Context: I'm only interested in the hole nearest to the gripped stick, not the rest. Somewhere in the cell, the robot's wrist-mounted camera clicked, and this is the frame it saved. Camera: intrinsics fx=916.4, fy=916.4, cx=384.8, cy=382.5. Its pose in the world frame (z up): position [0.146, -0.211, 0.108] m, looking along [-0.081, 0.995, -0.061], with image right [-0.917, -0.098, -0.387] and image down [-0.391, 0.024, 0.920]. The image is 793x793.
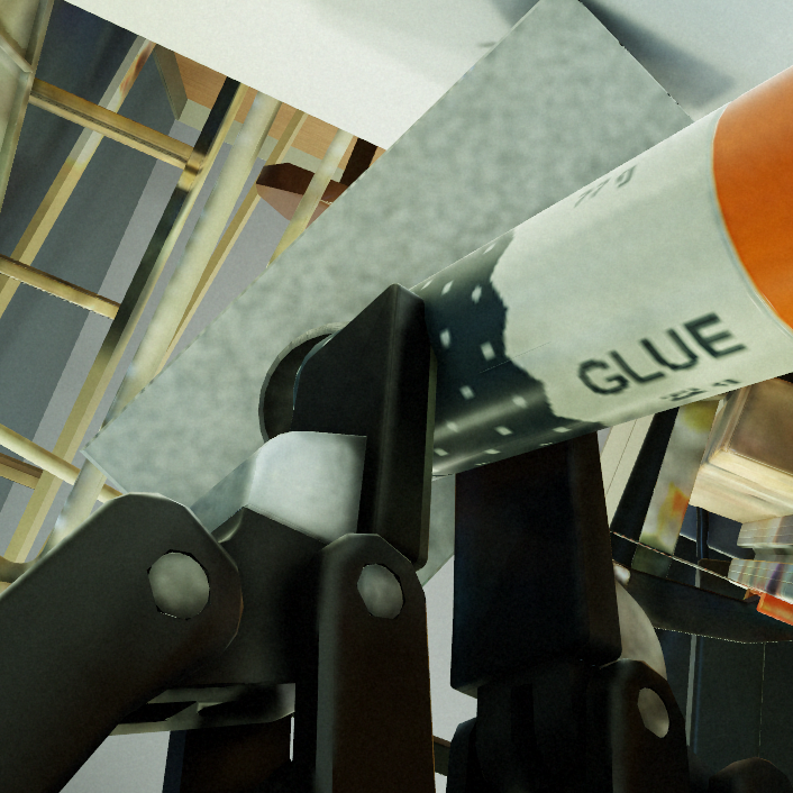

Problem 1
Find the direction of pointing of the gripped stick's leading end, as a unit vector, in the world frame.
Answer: [0.35, 0.83, 0.43]
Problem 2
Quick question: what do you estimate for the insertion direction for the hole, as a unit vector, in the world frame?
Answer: [0.00, 1.00, 0.00]
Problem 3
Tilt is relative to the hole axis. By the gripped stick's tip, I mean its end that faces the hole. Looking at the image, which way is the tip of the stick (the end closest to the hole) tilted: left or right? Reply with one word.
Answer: left
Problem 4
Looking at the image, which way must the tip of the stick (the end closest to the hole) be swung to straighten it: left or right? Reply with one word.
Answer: right
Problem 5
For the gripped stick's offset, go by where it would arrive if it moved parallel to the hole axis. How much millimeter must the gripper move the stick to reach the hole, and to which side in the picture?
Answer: 1.3 mm to the left
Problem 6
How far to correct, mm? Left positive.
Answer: 1.3 mm
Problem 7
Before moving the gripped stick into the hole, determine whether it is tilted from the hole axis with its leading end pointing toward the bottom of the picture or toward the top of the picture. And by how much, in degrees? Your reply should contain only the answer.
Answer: 15° down
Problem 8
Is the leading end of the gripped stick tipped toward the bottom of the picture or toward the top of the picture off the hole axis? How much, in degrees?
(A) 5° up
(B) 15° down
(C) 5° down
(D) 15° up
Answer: B
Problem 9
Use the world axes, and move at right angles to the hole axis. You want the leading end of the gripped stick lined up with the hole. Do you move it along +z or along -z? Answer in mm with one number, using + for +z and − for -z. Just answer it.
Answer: +0.4
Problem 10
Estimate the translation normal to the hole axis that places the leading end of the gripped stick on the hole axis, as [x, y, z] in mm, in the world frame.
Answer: [1.2, 0.0, 0.4]
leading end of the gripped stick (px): (364, 412)
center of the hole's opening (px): (349, 411)
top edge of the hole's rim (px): (349, 321)
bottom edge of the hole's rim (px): (349, 502)
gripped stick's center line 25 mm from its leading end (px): (467, 365)
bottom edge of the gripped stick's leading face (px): (377, 496)
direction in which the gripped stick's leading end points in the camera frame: [-0.57, 0.28, 0.78]
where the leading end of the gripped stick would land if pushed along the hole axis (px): (356, 411)
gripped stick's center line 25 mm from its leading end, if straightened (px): (379, 414)
